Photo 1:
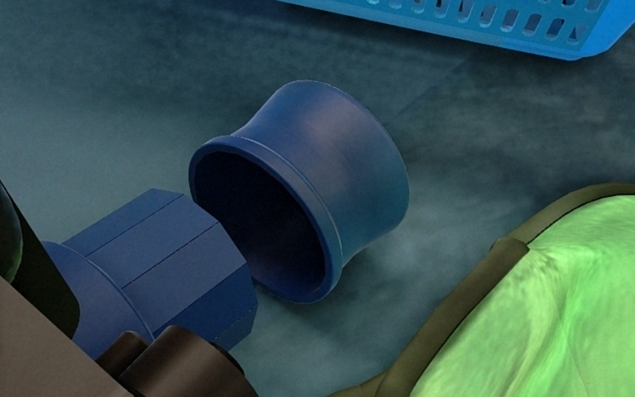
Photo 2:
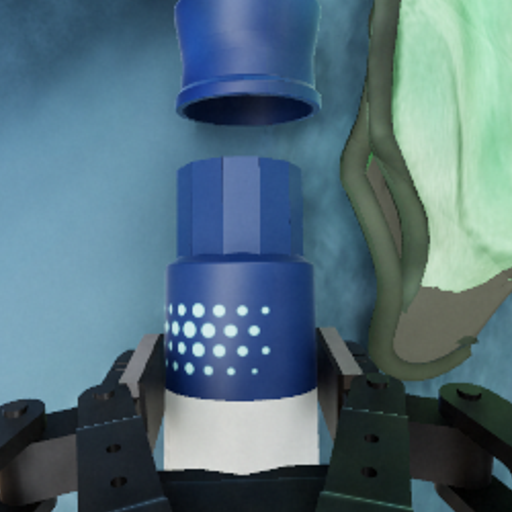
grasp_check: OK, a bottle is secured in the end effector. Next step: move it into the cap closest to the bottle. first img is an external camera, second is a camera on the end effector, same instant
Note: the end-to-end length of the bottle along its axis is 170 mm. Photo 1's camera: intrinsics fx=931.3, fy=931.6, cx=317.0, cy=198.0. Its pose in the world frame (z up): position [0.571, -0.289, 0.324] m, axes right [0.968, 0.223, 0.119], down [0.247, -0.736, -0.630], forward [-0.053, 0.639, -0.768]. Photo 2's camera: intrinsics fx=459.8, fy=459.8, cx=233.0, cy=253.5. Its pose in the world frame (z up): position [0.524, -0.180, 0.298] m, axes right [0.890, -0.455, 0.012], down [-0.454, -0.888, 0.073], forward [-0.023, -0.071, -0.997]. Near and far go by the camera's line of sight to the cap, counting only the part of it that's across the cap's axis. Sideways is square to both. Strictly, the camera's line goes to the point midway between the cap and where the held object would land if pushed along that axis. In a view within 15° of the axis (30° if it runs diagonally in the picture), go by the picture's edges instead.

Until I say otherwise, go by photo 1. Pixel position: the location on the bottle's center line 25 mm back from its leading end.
(110, 324)
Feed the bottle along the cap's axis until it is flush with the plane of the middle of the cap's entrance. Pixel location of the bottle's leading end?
(248, 219)
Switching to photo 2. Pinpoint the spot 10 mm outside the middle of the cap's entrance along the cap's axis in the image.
(247, 143)
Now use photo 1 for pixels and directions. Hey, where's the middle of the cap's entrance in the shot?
(257, 226)
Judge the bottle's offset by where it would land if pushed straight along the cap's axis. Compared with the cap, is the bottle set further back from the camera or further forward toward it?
Further back
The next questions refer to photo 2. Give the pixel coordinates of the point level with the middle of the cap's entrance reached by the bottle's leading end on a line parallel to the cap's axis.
(238, 112)
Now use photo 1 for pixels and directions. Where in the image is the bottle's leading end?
(191, 267)
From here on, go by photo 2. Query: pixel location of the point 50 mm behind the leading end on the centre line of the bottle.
(240, 323)
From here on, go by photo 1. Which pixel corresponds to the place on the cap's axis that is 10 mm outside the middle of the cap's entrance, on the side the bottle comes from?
(229, 250)
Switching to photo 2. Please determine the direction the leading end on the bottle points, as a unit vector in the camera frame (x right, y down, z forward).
[-0.01, -1.00, 0.07]
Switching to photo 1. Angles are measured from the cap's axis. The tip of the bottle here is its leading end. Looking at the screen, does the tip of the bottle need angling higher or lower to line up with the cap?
Higher
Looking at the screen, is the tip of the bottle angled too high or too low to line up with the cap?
Too low
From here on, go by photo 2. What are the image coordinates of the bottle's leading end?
(239, 173)
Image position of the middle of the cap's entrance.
(247, 112)
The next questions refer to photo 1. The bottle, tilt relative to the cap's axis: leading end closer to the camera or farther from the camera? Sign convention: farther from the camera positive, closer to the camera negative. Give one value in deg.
7.6
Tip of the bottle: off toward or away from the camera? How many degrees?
Away, 7.6°
